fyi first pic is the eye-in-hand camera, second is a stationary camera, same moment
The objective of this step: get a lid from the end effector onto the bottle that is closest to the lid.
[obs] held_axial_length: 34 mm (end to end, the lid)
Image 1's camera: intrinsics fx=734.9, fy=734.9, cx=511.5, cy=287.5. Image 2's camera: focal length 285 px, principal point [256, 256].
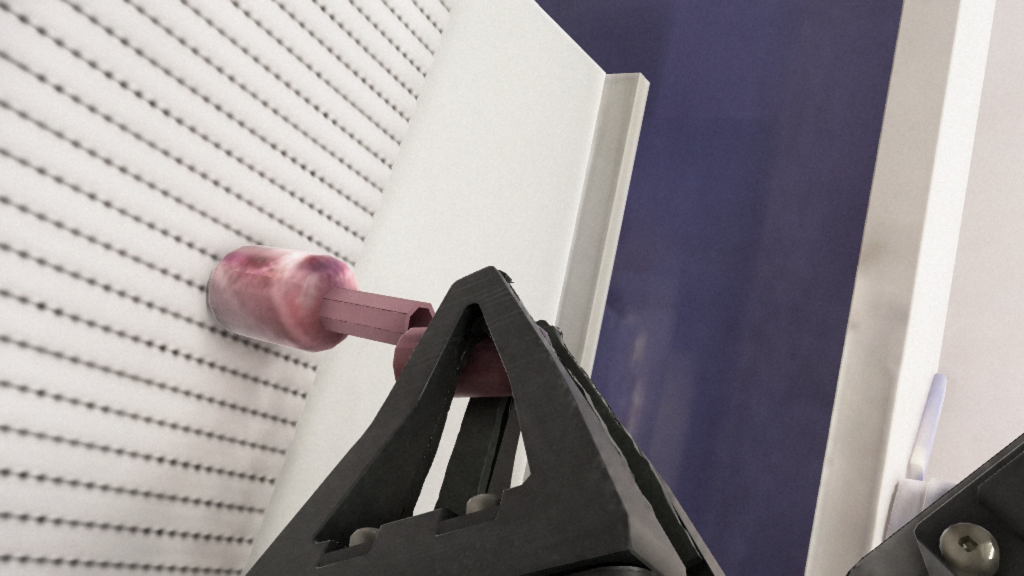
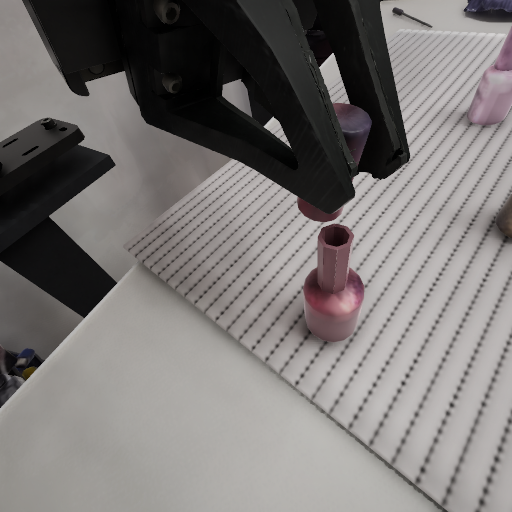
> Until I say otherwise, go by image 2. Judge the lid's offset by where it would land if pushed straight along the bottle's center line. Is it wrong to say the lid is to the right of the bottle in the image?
Yes
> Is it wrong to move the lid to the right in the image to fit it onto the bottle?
No
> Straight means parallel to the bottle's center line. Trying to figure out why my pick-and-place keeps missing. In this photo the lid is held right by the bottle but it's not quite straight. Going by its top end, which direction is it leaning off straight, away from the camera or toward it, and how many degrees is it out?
Toward the camera, 3°
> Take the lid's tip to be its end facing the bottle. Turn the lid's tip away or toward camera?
toward
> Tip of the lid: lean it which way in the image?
Right
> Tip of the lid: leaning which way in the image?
Left
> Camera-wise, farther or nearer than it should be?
Farther
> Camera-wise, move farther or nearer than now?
Nearer
